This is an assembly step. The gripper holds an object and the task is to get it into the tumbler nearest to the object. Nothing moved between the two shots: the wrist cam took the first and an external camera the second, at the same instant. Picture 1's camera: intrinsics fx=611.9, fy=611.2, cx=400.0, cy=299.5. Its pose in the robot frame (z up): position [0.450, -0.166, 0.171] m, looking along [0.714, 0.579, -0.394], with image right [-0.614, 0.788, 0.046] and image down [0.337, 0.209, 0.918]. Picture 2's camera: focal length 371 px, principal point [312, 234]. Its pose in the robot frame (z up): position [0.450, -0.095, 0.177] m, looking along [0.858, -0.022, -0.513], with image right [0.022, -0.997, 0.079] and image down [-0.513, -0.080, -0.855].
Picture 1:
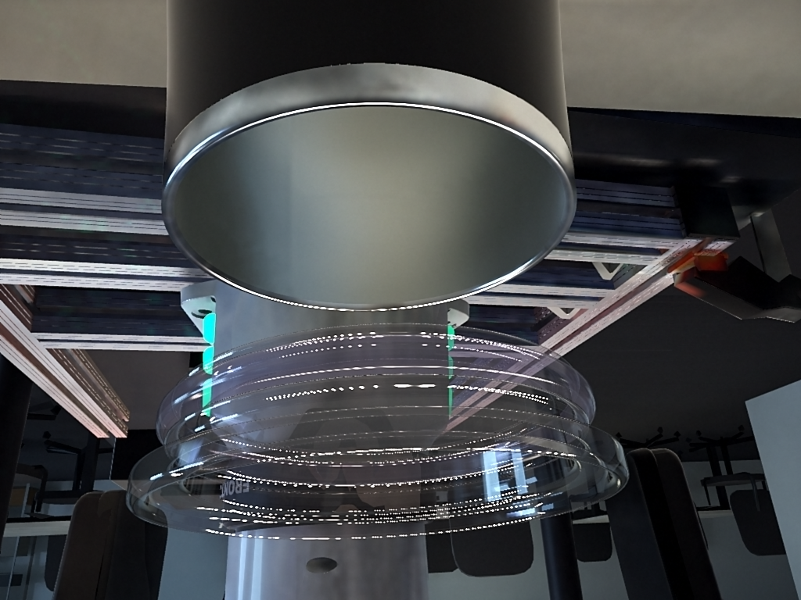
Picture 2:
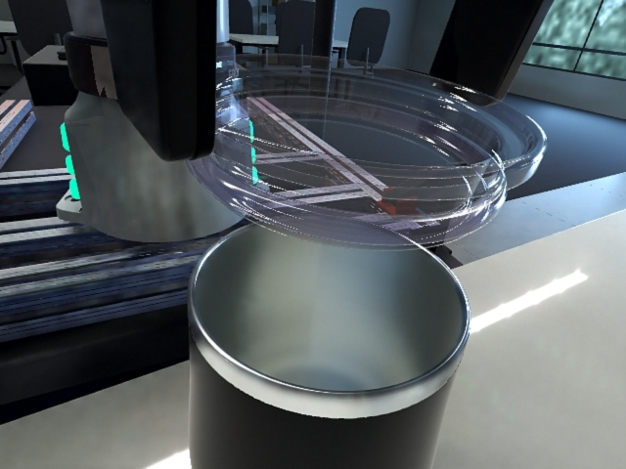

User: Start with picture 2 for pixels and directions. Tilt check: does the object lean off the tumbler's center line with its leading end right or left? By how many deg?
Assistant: 3° left
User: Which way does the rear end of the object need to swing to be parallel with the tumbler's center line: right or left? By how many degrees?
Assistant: 3° left
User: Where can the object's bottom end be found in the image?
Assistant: [342, 165]
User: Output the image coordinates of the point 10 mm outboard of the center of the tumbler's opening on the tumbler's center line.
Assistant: [333, 248]
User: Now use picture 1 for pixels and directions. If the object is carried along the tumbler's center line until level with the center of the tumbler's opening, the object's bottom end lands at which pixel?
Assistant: [373, 238]
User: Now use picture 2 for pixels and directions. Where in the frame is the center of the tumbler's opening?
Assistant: [329, 277]
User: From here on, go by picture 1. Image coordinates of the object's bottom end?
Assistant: [378, 406]
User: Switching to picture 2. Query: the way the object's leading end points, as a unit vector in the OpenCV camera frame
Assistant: [-0.12, 0.81, 0.57]
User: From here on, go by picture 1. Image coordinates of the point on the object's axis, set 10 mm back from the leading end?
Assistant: [381, 463]
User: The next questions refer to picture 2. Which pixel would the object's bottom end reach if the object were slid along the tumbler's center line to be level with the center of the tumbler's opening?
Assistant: [328, 275]
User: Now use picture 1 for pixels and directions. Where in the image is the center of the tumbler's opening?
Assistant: [373, 236]
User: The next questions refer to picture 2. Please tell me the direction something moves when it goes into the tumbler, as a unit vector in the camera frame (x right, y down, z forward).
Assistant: [-0.08, 0.85, 0.51]
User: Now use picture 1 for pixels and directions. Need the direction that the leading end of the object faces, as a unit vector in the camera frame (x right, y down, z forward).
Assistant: [-0.05, -0.88, 0.47]
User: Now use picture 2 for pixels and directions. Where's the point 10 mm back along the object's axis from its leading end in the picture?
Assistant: [349, 124]
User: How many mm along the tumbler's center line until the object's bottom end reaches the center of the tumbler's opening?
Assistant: 33.8 mm
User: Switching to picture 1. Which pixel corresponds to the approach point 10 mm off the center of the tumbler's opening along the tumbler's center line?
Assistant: [374, 282]
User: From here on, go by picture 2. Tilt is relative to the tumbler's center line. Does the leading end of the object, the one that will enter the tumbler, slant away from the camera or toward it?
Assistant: away
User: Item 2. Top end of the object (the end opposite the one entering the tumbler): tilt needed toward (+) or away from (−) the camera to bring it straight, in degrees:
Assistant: -4°
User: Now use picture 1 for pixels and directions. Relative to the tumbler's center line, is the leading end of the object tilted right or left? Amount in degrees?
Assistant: 0°
